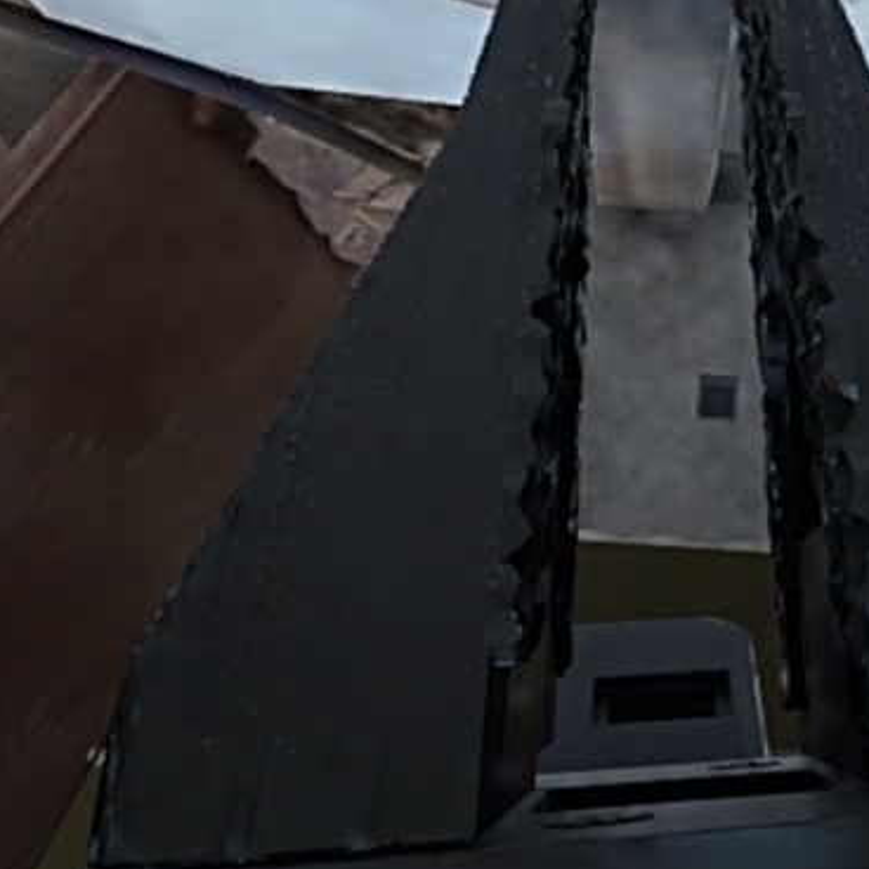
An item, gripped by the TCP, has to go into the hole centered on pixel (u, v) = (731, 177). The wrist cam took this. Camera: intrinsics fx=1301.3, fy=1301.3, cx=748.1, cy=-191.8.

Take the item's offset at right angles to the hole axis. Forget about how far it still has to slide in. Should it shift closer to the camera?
No
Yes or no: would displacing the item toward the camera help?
No
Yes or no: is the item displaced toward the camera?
Yes
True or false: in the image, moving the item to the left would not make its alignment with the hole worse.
False
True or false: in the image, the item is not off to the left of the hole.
False
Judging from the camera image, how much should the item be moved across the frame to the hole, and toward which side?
12.0 mm toward the right
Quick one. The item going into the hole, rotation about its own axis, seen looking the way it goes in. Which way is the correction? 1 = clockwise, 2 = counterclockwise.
2
